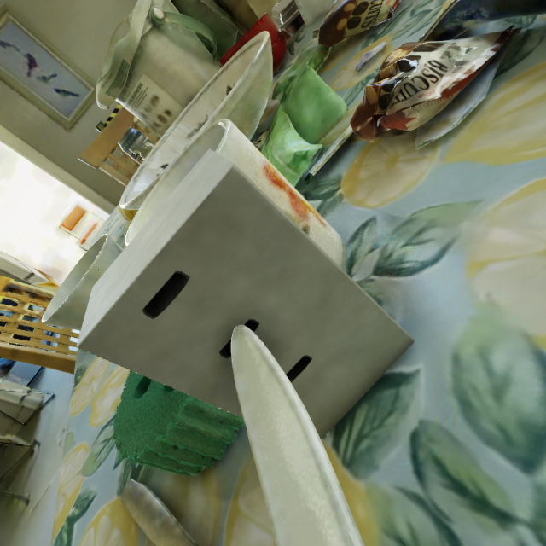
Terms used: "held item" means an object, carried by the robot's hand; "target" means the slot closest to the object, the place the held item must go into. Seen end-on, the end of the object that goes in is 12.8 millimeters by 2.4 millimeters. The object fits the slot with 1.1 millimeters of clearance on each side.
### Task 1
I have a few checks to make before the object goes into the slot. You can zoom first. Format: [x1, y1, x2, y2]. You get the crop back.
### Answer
[150, 210, 350, 410]
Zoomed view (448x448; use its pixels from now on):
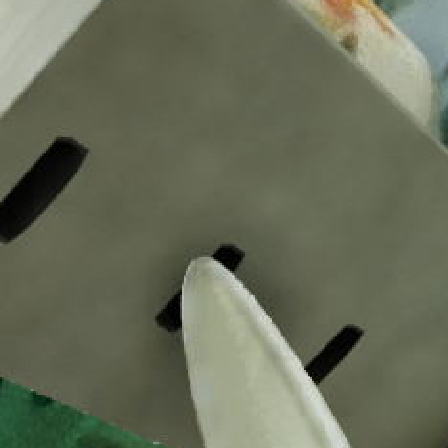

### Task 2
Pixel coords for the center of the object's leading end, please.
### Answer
(195, 262)

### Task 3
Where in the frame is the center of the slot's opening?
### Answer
(200, 288)

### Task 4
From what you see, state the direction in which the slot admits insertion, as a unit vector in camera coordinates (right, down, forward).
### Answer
[-0.33, -0.42, 0.84]

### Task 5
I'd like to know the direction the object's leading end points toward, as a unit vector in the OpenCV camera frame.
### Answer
[-0.32, -0.45, 0.84]

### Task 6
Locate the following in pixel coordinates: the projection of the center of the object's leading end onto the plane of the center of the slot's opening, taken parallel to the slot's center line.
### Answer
(191, 252)

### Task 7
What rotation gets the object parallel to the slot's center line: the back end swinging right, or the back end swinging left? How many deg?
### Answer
Right, 1°

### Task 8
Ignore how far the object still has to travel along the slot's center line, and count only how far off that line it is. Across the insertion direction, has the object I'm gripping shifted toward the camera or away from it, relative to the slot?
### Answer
It has shifted toward the camera.

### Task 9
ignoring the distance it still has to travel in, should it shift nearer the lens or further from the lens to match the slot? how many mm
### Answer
further from the lens, 6.6 mm

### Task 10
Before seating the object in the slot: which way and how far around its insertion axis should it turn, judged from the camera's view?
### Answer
counterclockwise 6°

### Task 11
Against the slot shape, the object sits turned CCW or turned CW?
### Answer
CW
